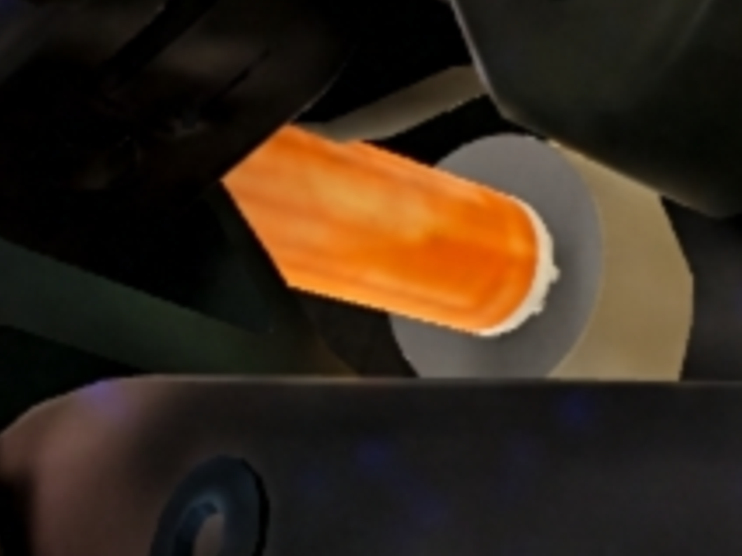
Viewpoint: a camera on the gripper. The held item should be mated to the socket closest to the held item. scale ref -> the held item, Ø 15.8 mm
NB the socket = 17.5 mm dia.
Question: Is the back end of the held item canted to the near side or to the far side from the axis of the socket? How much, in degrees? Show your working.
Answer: If it were straight, the held item would be seen about 35° from end-on
It's seen about 37° from end-on
Its back end leans 37 - 35 = 2° to the far side, so its leading end points to the near side
Answer: Far side, 2 degrees
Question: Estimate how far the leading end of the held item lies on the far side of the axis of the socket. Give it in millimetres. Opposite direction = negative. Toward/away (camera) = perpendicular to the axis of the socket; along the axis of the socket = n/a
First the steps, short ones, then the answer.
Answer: Leading end at [518, 272], socket at [490, 264]
Gap along the axis ≈ 1.6 mm
Pushed straight in, it lands at [525, 274]
Its miss has a component of 37.3 px to the near side
Scale that way ≈ 6.83 px/mm
Offset = 37.3 / 6.83 = 5.5 mm
Answer: -5.5
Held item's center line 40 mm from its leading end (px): [291, 201]
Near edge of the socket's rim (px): [547, 282]
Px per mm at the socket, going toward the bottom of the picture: 8.5
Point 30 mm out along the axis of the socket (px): [333, 215]
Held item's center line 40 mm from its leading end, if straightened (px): [300, 203]
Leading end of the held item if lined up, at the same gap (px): [482, 261]
